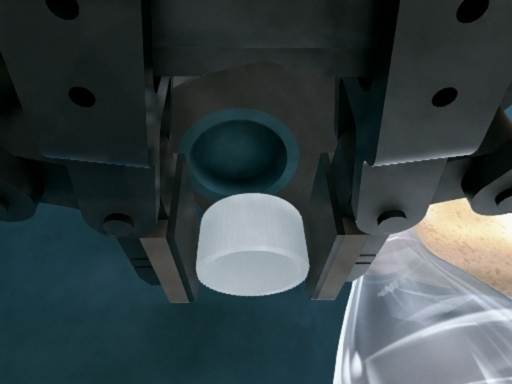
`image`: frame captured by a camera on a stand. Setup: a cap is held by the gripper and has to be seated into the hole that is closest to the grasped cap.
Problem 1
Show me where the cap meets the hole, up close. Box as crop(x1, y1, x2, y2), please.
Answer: crop(130, 60, 420, 350)
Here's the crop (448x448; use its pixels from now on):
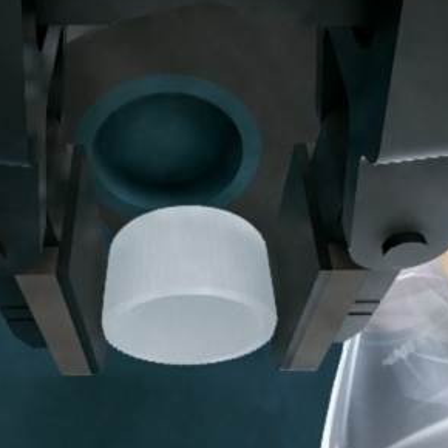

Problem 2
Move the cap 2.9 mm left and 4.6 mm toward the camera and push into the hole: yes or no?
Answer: No. Tilt the cap's rear end 3° right and 8° toward the camera, pivoting on its leading end. Then make that move, and slide it straight in.
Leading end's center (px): (188, 249)
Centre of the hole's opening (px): (168, 157)
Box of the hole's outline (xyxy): [91, 92, 242, 211]
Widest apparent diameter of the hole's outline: 151 px
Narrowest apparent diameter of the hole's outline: 118 px
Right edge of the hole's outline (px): (243, 152)
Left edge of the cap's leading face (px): (111, 251)
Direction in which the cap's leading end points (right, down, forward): [-0.02, -0.78, 0.62]
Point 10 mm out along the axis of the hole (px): (169, 186)
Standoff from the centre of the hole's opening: 23.7 mm
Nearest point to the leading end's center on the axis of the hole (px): (172, 234)
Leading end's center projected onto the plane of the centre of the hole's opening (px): (182, 172)
